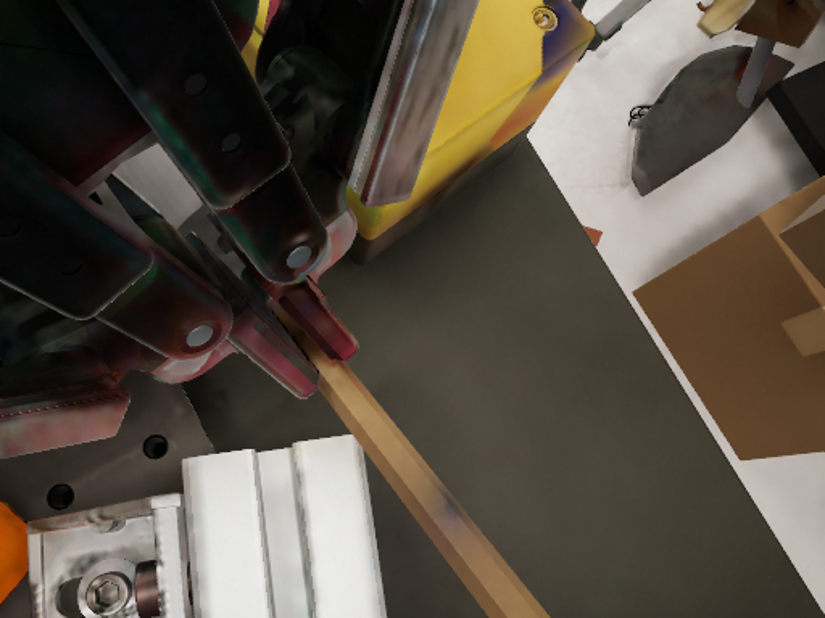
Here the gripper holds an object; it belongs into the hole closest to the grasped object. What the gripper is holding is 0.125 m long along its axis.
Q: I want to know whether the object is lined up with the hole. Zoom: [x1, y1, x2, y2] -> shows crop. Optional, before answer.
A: [160, 170, 370, 380]
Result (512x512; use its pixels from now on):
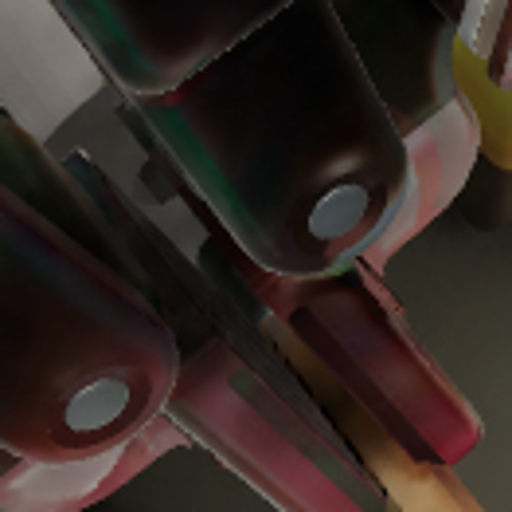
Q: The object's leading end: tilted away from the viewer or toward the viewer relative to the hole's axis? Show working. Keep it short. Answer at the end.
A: If it were straight, the object would be seen about 60° from end-on
It's seen about 44° from end-on
Its rear end leans 60 - 44 = 16° toward the viewer, so its leading end points away from the viewer
Answer: Away
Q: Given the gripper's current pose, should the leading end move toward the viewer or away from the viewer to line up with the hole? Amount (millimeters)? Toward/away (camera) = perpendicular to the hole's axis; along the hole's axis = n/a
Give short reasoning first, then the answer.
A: Leading end at [226, 250], hole at [170, 173]
Gap along the axis ≈ 4.7 mm
Pushed straight in, it lands at [199, 215]
Its miss has a component of 50.7 px away from the viewer
Scale that way ≈ 5.92 px/mm
Offset = 50.7 / 5.92 = 8.6 mm
Answer: Toward, 8.6 mm
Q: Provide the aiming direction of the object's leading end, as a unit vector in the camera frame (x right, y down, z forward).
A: [-0.56, -0.59, 0.58]
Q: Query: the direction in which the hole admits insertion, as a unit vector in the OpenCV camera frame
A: [-0.61, -0.71, 0.34]
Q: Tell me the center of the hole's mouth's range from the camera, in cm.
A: 16.6 cm
